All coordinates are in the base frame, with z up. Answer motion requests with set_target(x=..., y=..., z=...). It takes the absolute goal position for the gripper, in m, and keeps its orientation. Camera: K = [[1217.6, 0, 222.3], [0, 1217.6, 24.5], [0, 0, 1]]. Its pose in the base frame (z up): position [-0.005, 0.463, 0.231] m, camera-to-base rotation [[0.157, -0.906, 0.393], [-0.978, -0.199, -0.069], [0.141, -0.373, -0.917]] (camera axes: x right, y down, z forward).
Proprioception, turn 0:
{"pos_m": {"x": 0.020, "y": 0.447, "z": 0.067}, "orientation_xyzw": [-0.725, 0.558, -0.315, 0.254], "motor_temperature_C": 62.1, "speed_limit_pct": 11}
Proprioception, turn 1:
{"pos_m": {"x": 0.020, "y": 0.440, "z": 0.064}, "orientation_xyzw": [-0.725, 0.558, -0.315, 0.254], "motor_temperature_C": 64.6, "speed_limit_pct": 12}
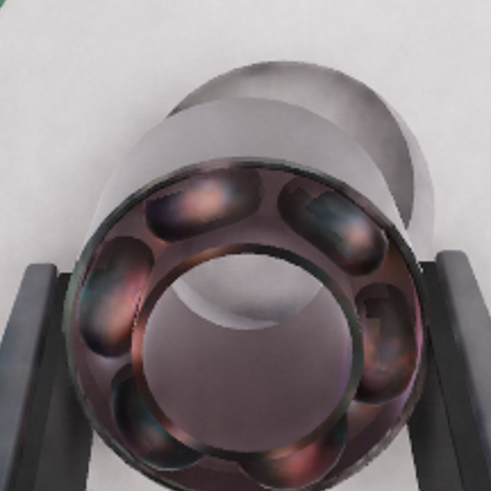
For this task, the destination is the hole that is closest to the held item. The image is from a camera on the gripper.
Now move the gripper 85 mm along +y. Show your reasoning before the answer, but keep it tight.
Now at {"x": 0.020, "y": 0.440, "z": 0.064}
Move by {"x": 0.000, "y": 0.085, "z": 0.000}
x: 0.020 + 0.000 = 0.020
y: 0.440 + 0.085 = 0.525
z: 0.064 + 0.000 = 0.064
So: set_target(x=0.020, y=0.525, z=0.064)
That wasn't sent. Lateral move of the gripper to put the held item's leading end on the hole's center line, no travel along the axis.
set_target(x=0.025, y=0.435, z=0.067)
